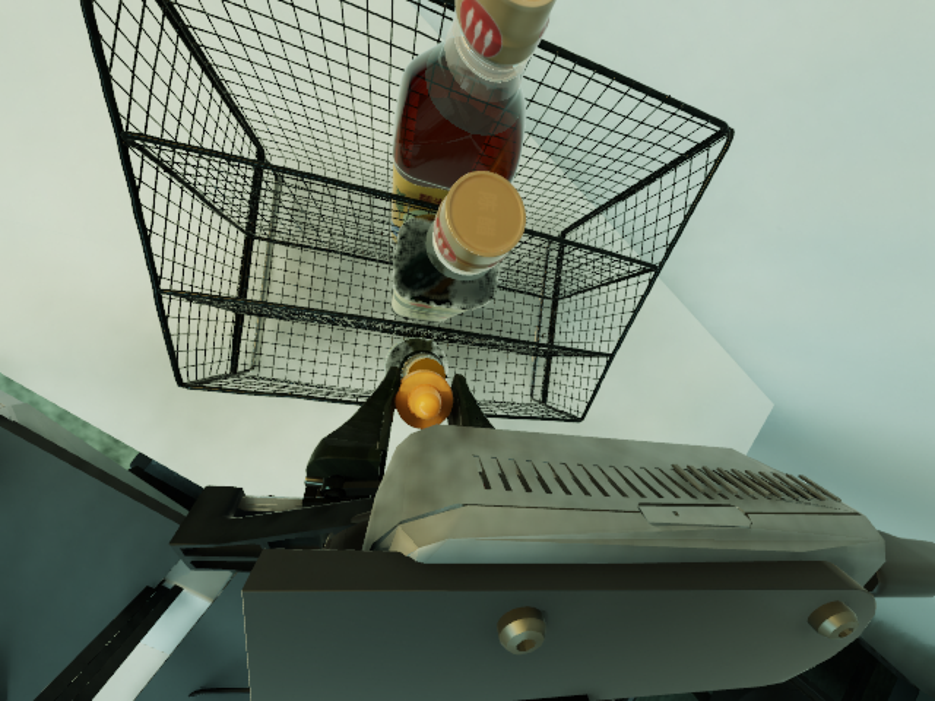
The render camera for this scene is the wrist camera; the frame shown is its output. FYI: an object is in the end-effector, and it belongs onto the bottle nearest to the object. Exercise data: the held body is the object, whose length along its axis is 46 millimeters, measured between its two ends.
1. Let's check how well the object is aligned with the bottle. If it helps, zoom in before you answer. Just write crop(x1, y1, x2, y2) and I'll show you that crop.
crop(350, 310, 500, 460)
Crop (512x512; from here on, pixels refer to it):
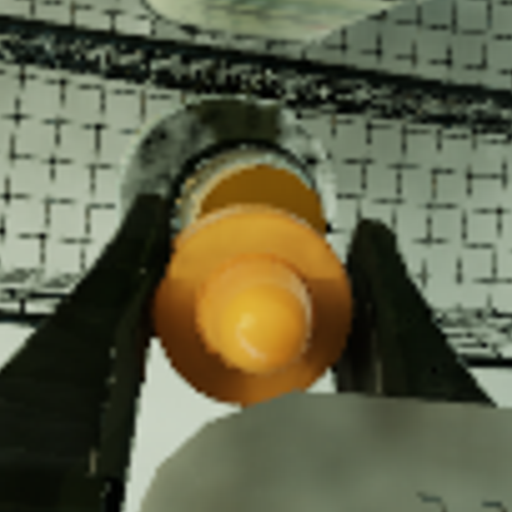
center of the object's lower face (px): [249, 297]
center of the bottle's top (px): [261, 230]
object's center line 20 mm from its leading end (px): [256, 311]
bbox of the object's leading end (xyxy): [152, 204, 342, 391]
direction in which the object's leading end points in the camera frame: [-0.20, 0.05, 0.98]

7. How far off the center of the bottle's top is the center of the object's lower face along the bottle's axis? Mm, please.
Hard to tell when looking along the axis: probably 22 to 43 mm. A side view would help.

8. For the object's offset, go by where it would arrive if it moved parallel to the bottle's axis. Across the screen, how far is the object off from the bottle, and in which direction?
5.2 mm to the left

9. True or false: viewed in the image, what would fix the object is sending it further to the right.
True

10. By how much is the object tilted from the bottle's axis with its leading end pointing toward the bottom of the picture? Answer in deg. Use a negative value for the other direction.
4

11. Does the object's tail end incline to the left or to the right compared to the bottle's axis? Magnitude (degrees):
3° left

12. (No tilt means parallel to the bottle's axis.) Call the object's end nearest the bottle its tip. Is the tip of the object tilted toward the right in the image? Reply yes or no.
yes

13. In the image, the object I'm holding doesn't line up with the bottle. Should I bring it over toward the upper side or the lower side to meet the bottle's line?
upper

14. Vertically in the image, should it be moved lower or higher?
Higher
